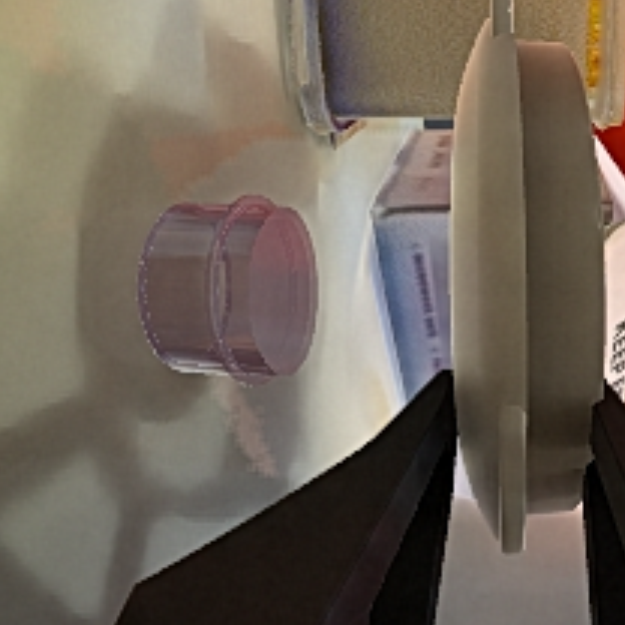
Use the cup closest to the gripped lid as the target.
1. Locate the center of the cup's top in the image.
(288, 291)
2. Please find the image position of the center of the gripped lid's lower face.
(462, 278)
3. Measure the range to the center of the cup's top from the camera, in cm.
13.2 cm
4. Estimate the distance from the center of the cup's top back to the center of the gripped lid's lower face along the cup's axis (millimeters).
39 mm
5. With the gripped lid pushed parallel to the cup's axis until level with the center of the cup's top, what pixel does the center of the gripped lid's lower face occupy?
(326, 278)
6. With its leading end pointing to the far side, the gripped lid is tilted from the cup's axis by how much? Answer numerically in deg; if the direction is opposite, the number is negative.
-3
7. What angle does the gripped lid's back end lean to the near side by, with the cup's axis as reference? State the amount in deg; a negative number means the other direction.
-3
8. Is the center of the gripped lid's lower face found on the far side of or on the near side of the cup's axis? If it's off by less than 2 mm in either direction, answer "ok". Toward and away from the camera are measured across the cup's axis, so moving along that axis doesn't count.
far side
